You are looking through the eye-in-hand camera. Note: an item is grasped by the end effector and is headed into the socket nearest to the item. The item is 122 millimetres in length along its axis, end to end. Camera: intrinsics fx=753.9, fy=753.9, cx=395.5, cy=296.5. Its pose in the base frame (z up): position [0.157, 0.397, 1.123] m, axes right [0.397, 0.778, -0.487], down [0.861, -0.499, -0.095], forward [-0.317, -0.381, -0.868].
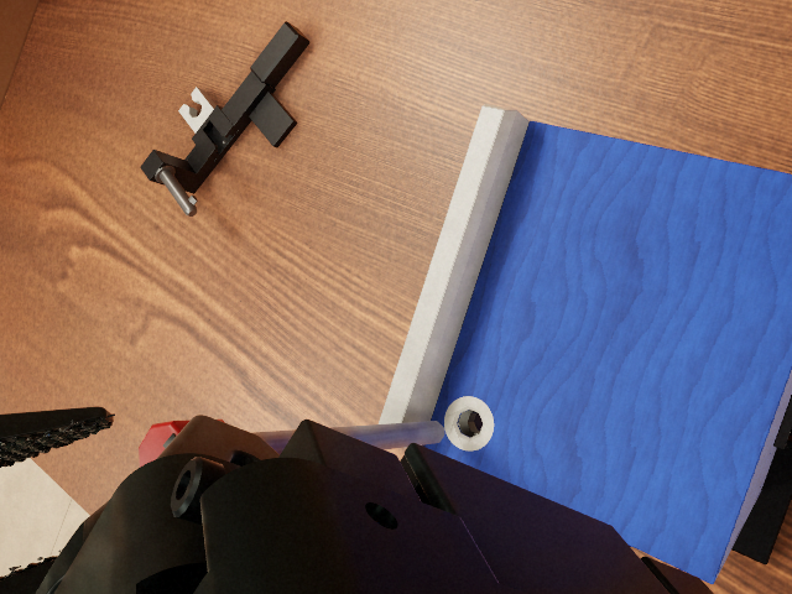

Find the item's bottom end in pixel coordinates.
(440, 431)
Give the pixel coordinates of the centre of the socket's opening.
(468, 423)
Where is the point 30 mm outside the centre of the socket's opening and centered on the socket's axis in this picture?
(428, 428)
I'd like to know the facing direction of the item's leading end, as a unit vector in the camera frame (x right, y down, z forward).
[0.47, 0.12, 0.87]
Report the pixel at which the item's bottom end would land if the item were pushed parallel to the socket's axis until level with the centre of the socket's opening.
(453, 430)
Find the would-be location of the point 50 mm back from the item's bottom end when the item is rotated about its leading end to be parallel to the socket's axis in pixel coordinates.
(359, 442)
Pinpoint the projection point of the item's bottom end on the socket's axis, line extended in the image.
(456, 425)
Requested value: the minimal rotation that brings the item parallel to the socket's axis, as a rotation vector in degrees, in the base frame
[1, 1, 0]
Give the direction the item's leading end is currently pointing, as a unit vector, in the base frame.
[0.01, -0.02, -1.00]
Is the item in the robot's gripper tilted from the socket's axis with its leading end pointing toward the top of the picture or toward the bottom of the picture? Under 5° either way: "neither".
neither
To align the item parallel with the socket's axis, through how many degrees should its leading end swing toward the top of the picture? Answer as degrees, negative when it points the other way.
1
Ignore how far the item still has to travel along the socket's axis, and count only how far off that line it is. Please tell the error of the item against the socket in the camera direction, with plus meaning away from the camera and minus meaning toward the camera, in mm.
+6.0 mm
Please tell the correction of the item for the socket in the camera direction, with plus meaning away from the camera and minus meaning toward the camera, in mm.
-6.0 mm
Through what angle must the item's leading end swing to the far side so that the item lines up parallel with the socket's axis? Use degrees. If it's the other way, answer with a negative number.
-1
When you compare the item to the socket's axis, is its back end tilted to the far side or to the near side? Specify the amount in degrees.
Near side, 1°
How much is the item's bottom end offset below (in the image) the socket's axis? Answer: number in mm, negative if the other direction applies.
1.4
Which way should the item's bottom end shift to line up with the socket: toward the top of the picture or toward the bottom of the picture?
Up
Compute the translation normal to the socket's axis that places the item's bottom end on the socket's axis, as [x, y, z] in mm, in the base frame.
[0.5, 6.1, 0.0]
